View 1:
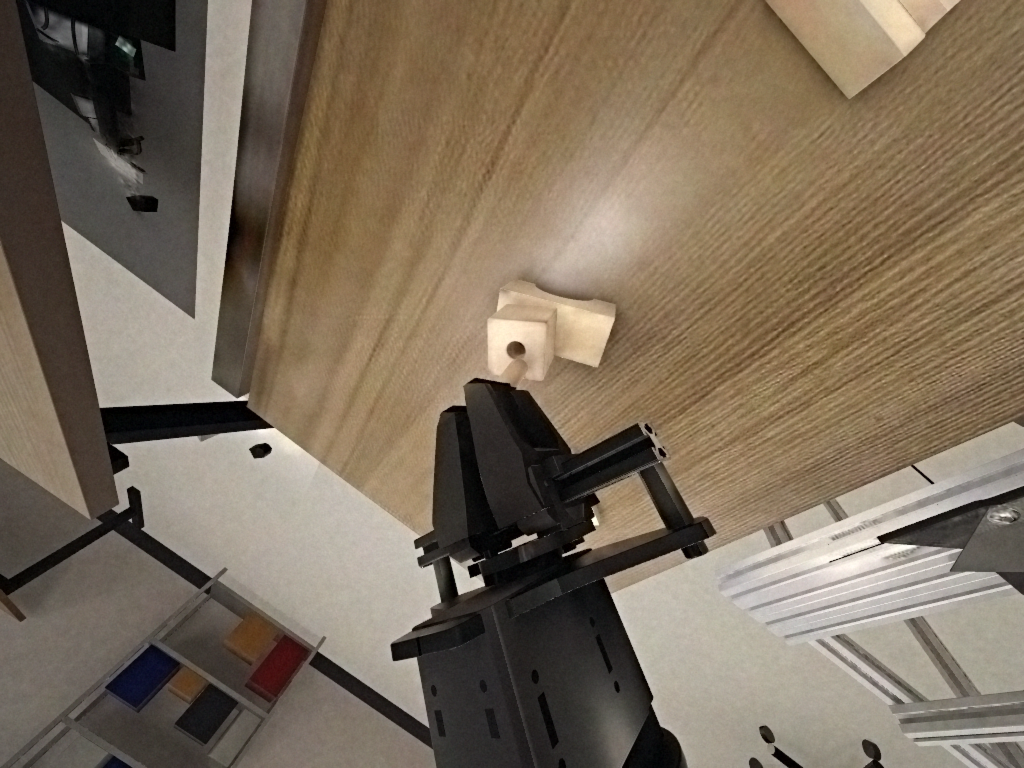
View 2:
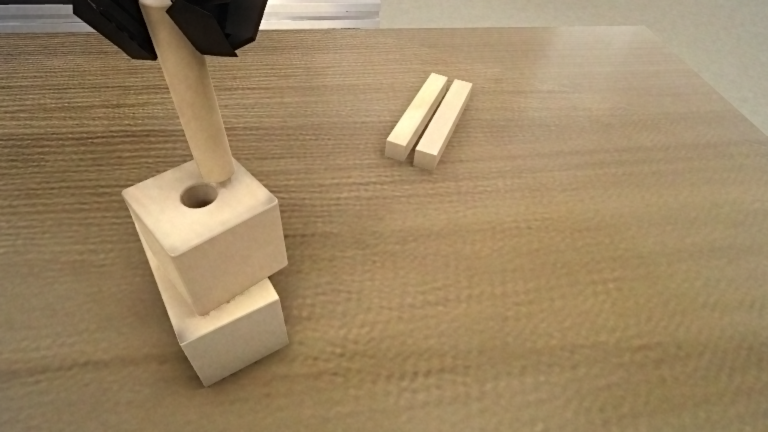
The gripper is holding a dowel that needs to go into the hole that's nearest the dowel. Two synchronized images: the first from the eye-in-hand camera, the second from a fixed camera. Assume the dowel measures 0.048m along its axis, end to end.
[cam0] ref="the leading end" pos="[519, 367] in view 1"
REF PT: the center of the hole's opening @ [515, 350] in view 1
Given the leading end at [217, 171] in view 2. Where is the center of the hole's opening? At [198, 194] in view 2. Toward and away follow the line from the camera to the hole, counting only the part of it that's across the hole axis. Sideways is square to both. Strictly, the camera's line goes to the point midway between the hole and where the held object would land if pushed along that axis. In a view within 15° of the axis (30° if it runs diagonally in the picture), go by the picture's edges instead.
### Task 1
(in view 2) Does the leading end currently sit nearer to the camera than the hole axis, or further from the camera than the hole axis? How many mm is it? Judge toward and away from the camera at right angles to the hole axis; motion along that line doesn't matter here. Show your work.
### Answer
View 2: leading end at [217, 171], hole at [198, 194]
View 1: leading end at [519, 367], hole at [515, 350]
Let g be the gap along the axis, d the offset away from view 2's camera, and s the offset to the right in view 2
s ≈ 6.4 mm
In view 2 it looks 4.5 mm out along the axis: 0.74 g + 0.68 d - 0.02 s = 4.5
In view 1 it looks 6.0 mm across the axis (right is positive): 0.96 d + 0.28 s = 6.0
Solving: g = 2.2 mm, d = 4.4 mm
Final answer: 4.4 mm further
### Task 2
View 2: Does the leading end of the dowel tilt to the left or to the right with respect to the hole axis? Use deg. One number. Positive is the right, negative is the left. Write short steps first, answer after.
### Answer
Leading end at [217, 171]
30 mm back along its center line: [187, 74]
If it were straight, that would be at [189, 72]
The difference has a component of 2.0 px to the left
At about 4.72 px/mm, that's 2.0 / 4.72 = 0.4 mm
Its rear end leans asin(0.4 / 30) = 1° that way, so its leading end points to the right
Final answer: 1
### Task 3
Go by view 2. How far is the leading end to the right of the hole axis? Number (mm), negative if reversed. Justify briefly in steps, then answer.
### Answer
Leading end at [217, 171], hole at [198, 194]
Gap along the axis ≈ 2.2 mm
Pushed straight in, it lands at [219, 177]
Its miss has a component of 24.8 px to the right
Scale that way ≈ 3.9 px/mm
Offset = 24.8 / 3.9 = 6.4 mm
Final answer: 6.4
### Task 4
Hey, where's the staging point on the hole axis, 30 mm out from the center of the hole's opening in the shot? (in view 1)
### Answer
[495, 377]
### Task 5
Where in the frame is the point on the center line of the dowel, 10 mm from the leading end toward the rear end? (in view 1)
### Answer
[513, 375]
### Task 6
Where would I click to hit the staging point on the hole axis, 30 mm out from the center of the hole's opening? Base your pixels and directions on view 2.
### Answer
[165, 97]
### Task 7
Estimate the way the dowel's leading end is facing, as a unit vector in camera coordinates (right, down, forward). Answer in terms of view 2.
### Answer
[-0.05, 0.66, 0.75]
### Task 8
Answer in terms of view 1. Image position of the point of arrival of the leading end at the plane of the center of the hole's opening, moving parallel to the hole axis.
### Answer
[520, 365]
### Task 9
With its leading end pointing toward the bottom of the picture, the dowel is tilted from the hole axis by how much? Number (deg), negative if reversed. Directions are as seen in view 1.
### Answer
1
